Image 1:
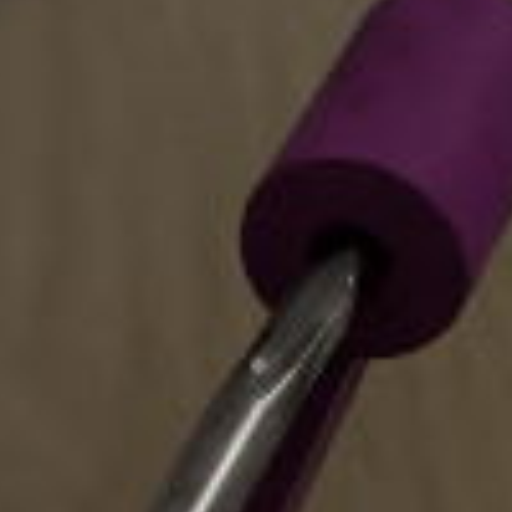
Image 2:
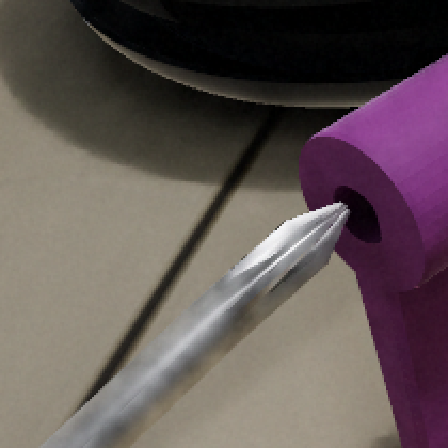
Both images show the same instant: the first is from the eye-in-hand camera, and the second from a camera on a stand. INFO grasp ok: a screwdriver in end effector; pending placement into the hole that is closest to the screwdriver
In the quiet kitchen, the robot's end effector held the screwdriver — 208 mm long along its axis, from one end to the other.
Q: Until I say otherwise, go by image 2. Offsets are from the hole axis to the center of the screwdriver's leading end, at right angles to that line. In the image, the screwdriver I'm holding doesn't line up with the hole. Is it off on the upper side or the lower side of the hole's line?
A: upper

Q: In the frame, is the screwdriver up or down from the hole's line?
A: It's up from the line in the frame.

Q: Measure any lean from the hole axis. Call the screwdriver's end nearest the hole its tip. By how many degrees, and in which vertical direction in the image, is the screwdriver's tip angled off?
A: 10° up

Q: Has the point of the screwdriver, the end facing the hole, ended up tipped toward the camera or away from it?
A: Toward the camera

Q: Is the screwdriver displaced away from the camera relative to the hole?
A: No

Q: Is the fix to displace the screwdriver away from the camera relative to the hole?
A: Yes

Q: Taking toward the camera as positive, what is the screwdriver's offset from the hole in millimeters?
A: 1.0 mm
